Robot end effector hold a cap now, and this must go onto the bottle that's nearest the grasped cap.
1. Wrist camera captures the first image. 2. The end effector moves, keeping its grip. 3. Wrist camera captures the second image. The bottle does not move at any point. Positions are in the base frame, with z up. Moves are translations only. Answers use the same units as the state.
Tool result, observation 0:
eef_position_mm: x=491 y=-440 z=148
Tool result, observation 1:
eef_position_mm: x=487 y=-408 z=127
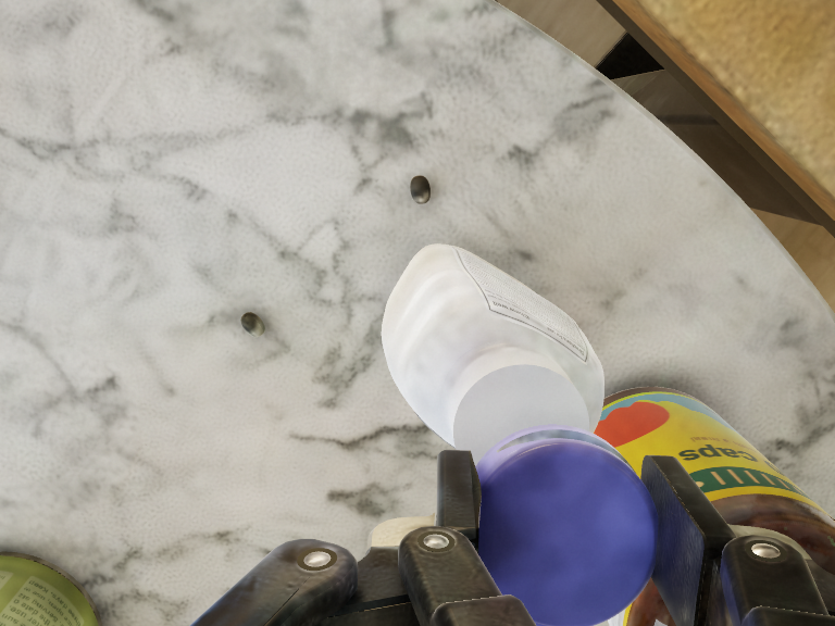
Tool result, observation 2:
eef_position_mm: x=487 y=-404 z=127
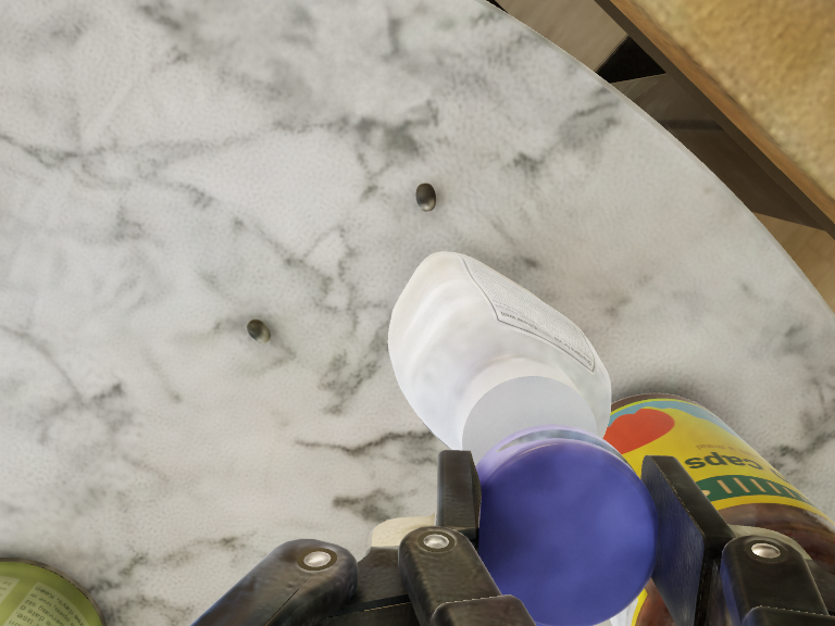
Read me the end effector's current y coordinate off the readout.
-404
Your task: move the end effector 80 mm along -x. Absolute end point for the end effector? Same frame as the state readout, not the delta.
x=407 y=-404 z=127
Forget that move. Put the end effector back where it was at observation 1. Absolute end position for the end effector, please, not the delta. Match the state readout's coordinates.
x=487 y=-408 z=127
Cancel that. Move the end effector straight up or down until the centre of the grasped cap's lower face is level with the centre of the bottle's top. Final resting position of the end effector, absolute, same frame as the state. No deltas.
x=487 y=-404 z=96
